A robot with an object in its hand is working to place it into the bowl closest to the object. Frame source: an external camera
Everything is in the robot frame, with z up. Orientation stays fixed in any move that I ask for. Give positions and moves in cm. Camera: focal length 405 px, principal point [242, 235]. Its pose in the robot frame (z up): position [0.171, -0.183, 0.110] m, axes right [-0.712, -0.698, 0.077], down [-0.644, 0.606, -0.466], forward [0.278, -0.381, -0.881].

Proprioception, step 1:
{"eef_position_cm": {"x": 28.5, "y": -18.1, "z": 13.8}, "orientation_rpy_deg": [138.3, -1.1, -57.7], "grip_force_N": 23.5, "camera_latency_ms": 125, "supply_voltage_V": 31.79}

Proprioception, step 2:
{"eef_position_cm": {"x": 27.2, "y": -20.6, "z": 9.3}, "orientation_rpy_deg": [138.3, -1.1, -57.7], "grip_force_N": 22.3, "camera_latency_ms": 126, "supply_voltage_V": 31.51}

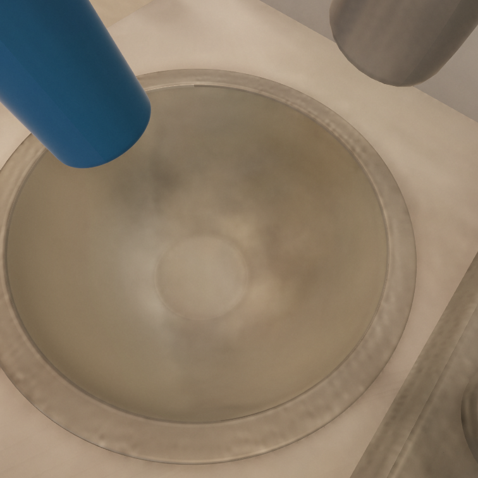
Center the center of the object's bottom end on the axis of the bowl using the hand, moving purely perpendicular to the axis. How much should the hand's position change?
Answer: {"x": -2.4, "y": -1.7, "z": 0.0}

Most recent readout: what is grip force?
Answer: 22.3 N
